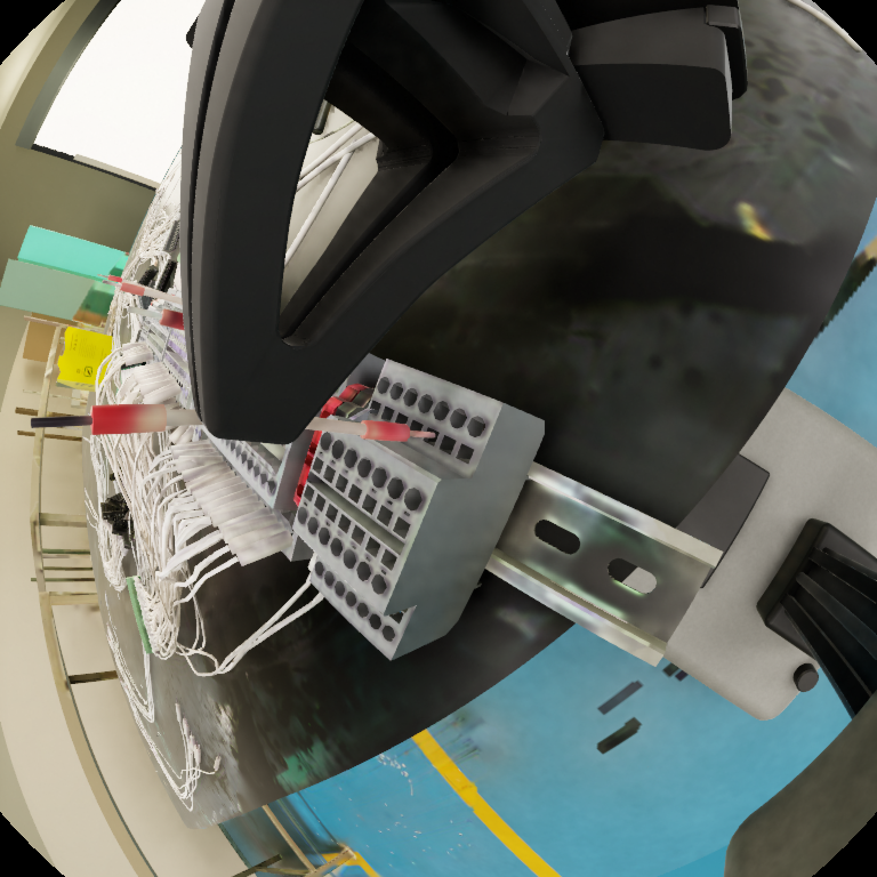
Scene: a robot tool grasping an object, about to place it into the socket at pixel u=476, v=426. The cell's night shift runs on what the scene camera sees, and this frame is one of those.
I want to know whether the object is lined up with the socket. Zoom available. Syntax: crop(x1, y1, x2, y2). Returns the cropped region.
crop(320, 330, 520, 530)
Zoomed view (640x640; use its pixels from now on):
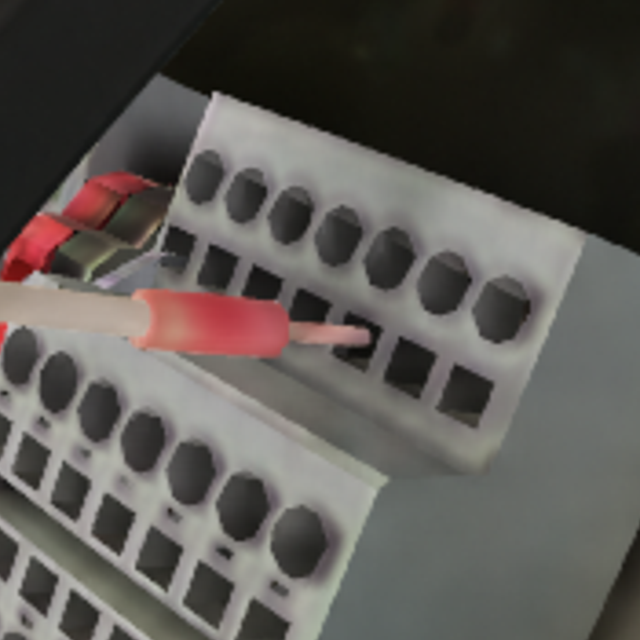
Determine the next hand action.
Tilt the object's rear end 5° toward the top of the picture, pivoting on its leading end. Shift the object 4 mm toward the top of the picture and 10 mm to the near side. Then guide it straight in.
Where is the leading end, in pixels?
(364, 337)
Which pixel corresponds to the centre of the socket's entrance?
(502, 309)
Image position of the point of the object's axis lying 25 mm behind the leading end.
(91, 330)
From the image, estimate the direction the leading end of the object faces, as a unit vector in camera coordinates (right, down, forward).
[0.60, 0.01, 0.80]
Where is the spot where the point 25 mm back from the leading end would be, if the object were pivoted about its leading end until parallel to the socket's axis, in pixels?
(105, 291)
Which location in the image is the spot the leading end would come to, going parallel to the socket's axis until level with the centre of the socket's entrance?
(376, 339)
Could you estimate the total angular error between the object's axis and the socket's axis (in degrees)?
5°
